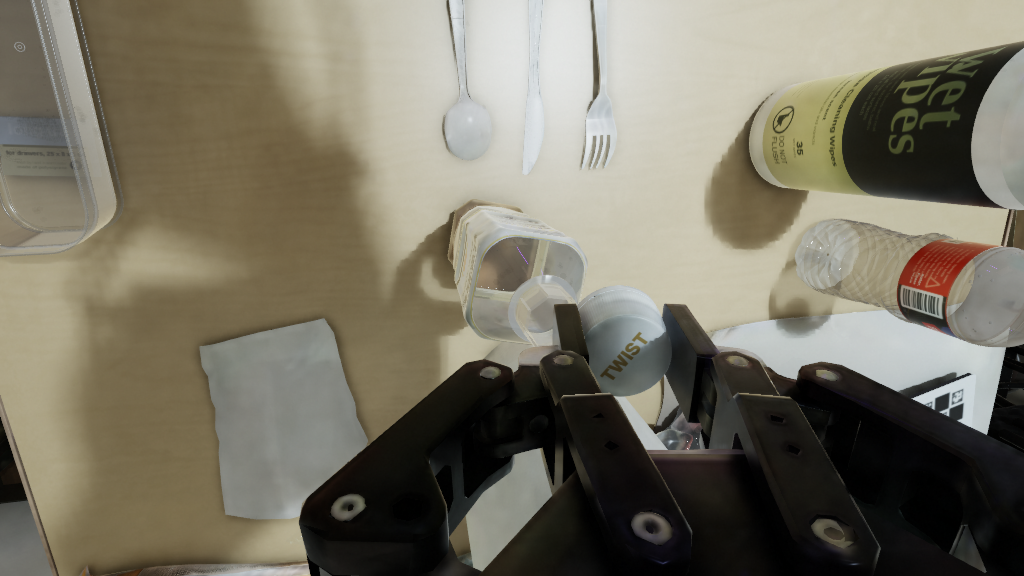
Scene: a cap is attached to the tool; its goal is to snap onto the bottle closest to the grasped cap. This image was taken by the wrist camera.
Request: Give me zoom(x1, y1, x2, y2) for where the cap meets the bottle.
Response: zoom(480, 180, 710, 410)
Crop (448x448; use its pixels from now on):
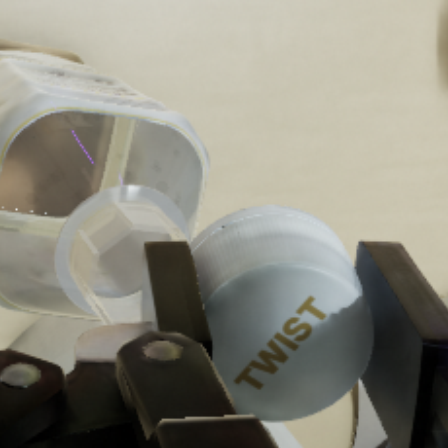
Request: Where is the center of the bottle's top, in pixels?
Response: (145, 282)
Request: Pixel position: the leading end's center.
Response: (260, 286)
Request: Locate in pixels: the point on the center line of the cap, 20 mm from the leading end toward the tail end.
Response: (281, 340)
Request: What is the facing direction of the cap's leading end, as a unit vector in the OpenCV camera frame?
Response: [0.02, -0.36, 0.93]
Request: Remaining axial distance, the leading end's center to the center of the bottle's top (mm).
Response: 34 mm
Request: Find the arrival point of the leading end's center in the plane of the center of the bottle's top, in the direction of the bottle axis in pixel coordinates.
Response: (202, 233)
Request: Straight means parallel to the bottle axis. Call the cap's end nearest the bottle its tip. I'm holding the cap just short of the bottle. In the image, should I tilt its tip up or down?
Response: Down
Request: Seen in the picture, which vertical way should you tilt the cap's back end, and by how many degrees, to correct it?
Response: Up, 5.9°
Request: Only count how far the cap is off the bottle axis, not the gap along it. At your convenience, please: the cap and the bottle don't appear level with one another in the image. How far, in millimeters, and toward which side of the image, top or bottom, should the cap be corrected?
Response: Toward the bottom, 10 mm
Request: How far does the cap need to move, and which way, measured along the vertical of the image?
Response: 10 mm toward the bottom
